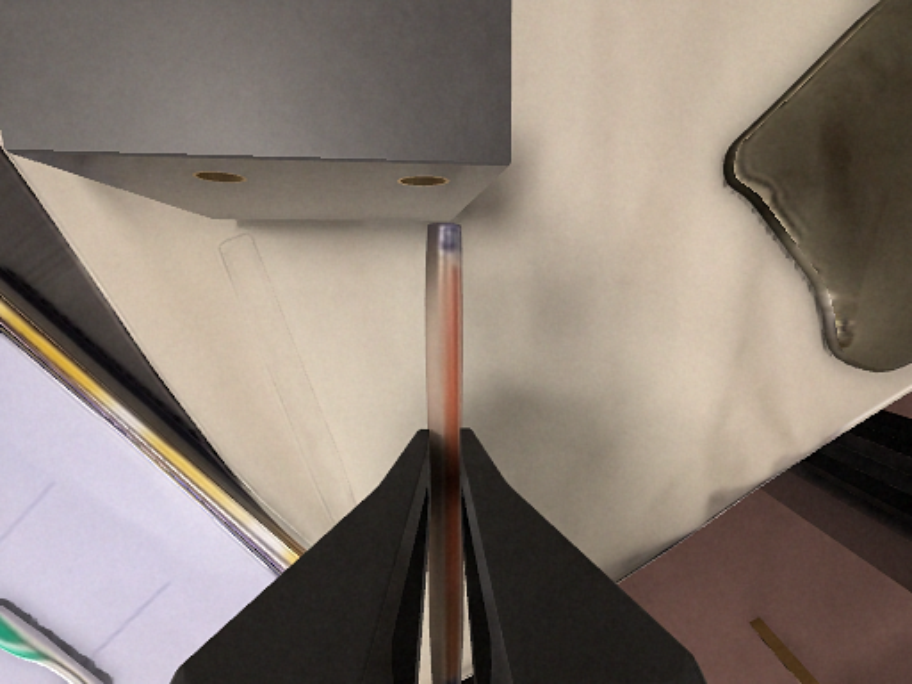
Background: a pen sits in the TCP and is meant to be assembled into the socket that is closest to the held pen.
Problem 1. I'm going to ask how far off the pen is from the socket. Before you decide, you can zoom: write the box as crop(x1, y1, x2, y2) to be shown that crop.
crop(340, 160, 560, 380)
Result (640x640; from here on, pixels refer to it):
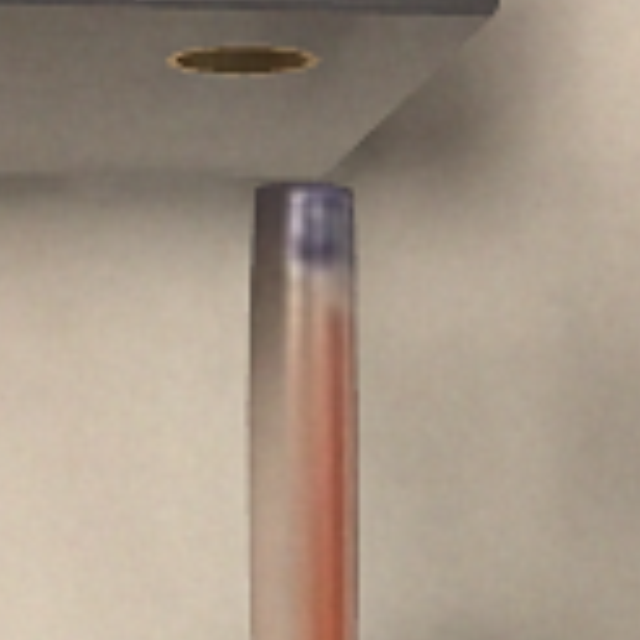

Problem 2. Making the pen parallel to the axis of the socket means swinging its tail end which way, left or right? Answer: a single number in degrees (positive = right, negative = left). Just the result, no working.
1.1

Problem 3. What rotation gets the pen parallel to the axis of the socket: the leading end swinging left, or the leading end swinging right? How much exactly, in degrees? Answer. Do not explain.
left, 1.1°

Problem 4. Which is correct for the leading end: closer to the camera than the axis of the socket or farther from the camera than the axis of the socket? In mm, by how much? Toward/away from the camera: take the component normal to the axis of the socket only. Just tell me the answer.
farther, 4.4 mm

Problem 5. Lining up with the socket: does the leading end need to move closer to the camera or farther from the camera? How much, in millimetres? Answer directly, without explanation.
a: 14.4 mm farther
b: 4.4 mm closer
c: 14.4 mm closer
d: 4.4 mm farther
b

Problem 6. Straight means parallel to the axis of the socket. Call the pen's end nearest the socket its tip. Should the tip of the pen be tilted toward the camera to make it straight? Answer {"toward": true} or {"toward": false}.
{"toward": true}

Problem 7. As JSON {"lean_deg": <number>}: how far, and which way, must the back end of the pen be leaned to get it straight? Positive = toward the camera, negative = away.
{"lean_deg": -6.1}

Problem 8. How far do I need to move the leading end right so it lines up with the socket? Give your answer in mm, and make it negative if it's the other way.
-5.2

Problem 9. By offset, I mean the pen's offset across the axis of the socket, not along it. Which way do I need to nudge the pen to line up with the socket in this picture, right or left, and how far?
Left, 5.2 mm
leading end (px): [304, 191]
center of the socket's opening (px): [243, 61]
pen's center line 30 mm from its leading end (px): [305, 516]
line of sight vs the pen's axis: 77.2°
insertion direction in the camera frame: [-0.02, -0.99, -0.16]
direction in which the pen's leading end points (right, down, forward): [0.00, -1.00, -0.05]
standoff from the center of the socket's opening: 10.5 mm
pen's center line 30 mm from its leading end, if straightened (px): [310, 513]
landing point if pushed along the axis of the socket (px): [301, 72]
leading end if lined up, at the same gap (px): [246, 186]
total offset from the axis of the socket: 6.8 mm
